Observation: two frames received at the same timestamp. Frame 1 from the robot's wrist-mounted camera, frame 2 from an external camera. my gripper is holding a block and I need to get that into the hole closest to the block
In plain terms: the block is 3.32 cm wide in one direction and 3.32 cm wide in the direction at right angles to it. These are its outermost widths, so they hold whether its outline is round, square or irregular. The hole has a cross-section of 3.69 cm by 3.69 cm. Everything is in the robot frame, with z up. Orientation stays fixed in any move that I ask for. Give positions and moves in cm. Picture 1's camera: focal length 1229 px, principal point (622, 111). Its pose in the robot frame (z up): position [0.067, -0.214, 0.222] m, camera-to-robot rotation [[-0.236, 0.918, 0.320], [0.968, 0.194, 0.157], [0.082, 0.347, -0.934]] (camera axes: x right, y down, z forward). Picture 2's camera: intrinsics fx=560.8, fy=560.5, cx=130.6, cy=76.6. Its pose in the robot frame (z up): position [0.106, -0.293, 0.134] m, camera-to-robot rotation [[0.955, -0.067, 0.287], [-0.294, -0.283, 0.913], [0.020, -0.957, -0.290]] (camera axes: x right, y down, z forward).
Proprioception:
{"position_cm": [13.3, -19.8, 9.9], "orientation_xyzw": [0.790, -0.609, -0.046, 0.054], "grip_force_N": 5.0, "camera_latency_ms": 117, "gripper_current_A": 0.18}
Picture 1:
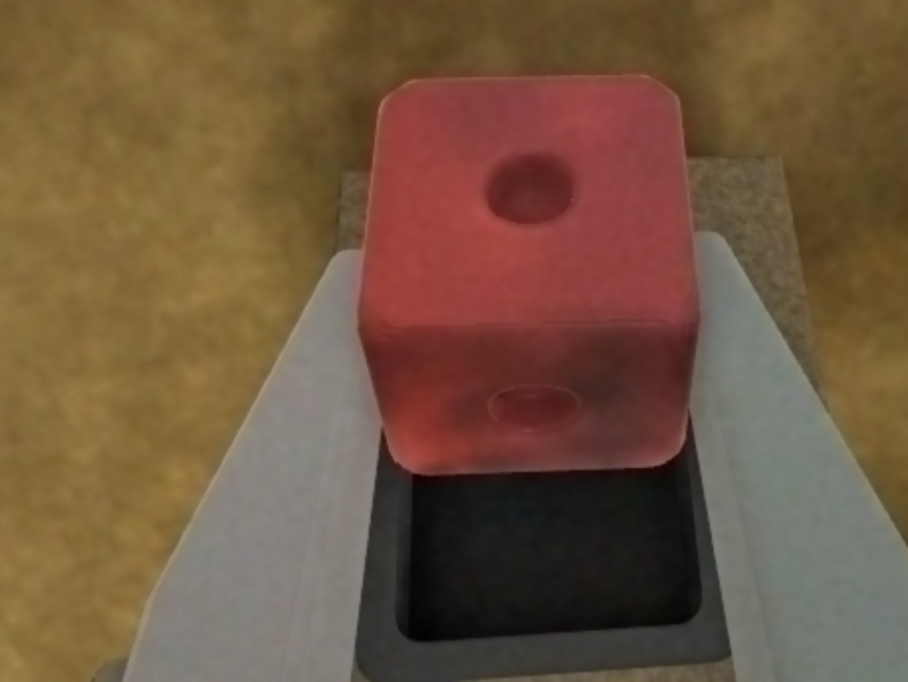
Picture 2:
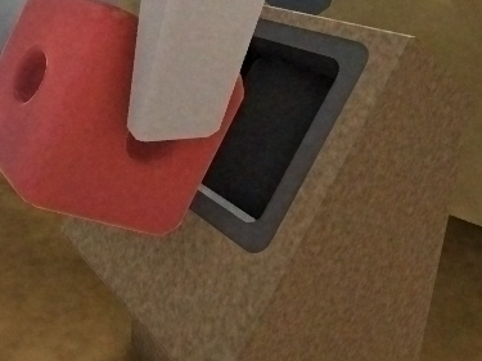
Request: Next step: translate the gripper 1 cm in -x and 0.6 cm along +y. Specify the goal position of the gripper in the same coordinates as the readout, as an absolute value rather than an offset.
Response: [12.3, -19.2, 9.9]
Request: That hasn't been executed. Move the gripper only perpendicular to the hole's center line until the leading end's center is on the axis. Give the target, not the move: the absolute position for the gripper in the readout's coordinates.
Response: [13.8, -19.6, 10.8]
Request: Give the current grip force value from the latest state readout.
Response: 5.0 N
